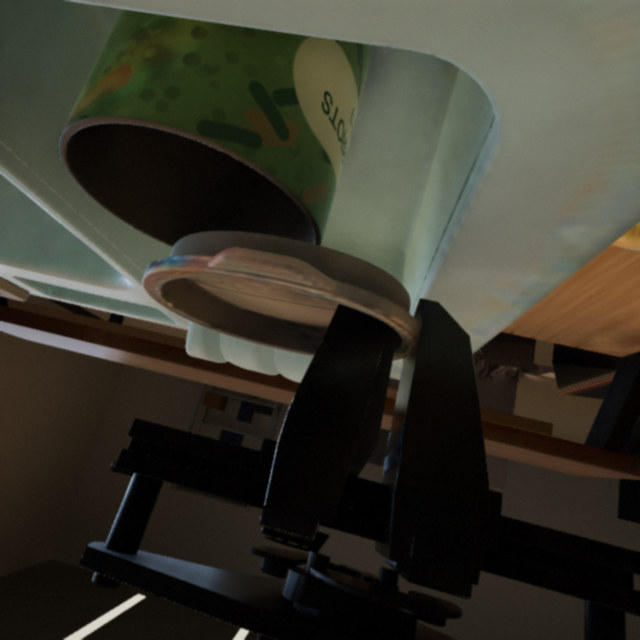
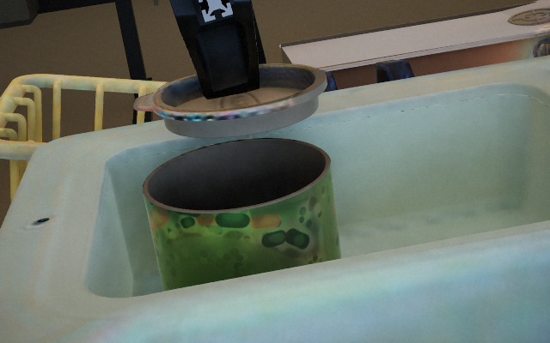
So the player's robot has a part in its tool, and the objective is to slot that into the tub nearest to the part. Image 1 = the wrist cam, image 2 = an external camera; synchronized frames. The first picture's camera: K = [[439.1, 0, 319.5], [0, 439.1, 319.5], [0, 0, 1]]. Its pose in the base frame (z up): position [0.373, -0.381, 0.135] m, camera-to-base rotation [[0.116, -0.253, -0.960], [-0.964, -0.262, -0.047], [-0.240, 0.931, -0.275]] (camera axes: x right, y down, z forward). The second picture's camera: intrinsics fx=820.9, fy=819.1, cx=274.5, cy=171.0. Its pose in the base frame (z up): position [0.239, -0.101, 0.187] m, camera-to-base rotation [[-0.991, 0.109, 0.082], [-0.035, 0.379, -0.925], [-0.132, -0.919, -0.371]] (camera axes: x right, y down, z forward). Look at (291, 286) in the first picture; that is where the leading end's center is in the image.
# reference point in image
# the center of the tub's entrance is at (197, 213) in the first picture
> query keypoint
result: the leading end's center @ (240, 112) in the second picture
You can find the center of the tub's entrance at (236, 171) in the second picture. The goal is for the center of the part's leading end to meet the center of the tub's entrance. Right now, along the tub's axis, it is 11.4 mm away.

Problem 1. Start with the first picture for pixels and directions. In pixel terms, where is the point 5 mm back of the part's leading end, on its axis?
(286, 305)
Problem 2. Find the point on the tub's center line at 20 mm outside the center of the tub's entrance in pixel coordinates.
(169, 287)
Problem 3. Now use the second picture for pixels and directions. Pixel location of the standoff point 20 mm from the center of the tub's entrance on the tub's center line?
(227, 114)
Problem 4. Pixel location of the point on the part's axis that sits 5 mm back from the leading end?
(238, 99)
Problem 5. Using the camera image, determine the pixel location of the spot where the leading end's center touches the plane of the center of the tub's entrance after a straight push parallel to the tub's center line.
(244, 142)
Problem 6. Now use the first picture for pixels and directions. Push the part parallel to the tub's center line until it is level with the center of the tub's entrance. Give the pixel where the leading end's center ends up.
(303, 244)
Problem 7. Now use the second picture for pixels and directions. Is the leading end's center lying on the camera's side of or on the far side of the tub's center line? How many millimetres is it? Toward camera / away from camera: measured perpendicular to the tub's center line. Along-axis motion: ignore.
26.5 mm to the far side
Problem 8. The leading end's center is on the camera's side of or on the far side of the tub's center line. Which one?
Far side
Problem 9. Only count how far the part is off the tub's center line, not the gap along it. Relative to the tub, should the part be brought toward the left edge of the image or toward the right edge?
It should be brought toward the left edge.
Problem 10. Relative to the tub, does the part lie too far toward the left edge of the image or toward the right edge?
It lies too far toward the right edge.
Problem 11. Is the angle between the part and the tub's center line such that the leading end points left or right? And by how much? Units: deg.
1 degree left
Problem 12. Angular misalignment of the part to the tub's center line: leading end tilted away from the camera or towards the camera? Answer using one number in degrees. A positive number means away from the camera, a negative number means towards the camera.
-2
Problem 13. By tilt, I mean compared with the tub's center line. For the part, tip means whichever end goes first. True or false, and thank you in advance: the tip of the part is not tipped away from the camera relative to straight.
True
